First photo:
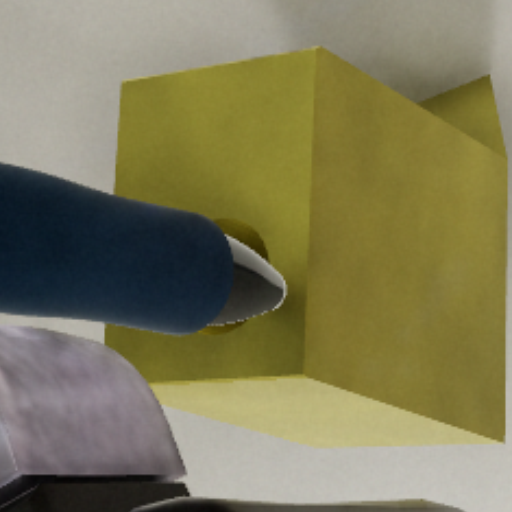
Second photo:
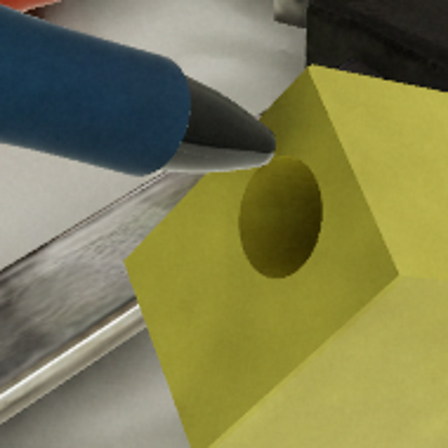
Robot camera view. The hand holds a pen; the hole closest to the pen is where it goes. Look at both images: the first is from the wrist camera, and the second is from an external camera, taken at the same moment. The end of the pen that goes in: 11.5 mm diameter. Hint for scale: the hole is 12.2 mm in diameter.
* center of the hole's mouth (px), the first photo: (218, 276)
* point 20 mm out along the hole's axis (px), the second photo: (116, 196)
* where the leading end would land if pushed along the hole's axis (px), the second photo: (269, 148)
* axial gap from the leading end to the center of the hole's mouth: 1 mm
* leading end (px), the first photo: (270, 290)
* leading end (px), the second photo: (262, 147)
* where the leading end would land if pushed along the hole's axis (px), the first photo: (274, 292)
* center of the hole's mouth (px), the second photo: (279, 217)

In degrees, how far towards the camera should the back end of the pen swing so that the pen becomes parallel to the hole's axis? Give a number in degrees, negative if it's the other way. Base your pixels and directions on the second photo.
-4

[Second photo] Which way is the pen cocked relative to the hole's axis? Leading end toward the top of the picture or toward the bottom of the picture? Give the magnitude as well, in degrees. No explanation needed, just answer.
down, 4°
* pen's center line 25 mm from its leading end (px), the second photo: (69, 93)

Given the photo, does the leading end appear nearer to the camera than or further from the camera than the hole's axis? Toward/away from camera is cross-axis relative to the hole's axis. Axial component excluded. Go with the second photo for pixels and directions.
further

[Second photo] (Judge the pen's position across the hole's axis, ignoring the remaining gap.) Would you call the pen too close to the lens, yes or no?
No
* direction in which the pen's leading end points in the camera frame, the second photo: [0.65, 0.15, 0.74]
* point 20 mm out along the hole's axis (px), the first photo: (102, 231)
